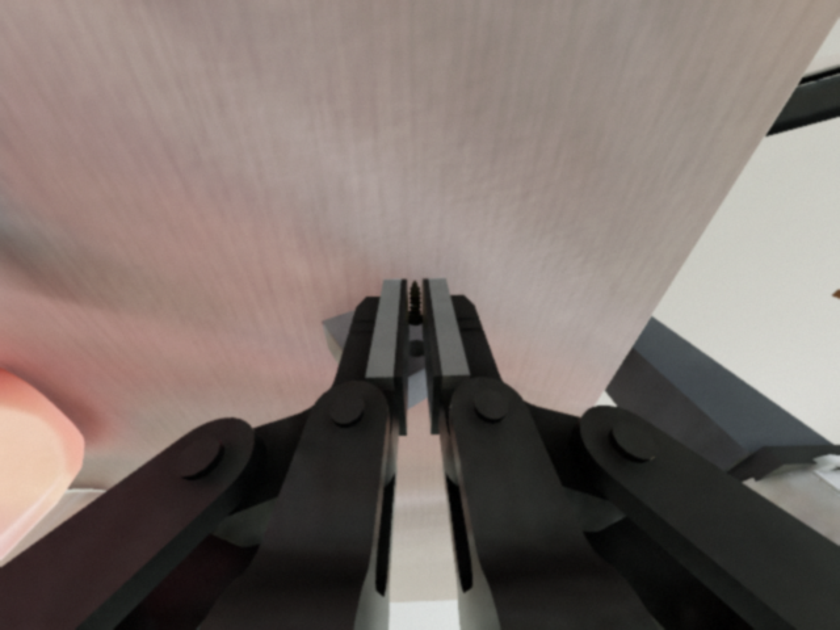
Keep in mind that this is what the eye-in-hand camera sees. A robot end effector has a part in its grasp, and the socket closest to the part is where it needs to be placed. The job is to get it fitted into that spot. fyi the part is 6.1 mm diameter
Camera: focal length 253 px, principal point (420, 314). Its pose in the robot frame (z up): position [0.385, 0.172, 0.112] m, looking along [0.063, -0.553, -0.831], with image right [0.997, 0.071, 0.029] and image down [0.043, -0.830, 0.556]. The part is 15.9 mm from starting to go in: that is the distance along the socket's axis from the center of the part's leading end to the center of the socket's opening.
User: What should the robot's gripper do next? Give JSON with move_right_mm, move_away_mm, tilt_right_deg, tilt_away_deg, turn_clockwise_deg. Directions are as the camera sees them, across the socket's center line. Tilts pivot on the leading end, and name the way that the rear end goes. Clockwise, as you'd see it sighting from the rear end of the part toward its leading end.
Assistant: {"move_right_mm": 0.2, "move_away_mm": 5.4, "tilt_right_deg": 1, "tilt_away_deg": -3, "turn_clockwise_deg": 0}
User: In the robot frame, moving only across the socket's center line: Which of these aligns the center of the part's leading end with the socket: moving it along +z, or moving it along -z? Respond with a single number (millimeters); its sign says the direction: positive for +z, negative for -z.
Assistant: -5.4
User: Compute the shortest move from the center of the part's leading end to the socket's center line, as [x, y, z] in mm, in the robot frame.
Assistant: [0.3, 0.0, -5.4]
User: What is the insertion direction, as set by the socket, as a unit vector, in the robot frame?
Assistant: [0.07, -1.00, 0.00]
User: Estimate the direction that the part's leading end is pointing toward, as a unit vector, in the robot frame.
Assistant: [0.08, -1.00, 0.05]
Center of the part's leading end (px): (415, 322)
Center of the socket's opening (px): (416, 348)
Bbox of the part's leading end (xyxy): [406, 317, 425, 327]
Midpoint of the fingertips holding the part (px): (415, 317)
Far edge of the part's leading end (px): (415, 317)
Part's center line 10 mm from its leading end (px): (415, 294)
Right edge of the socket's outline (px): (429, 348)
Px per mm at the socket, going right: 2.6
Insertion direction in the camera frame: [0.00, 0.83, 0.56]
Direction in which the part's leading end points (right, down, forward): [0.01, 0.86, 0.51]
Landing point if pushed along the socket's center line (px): (415, 358)
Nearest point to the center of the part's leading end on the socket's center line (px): (416, 313)
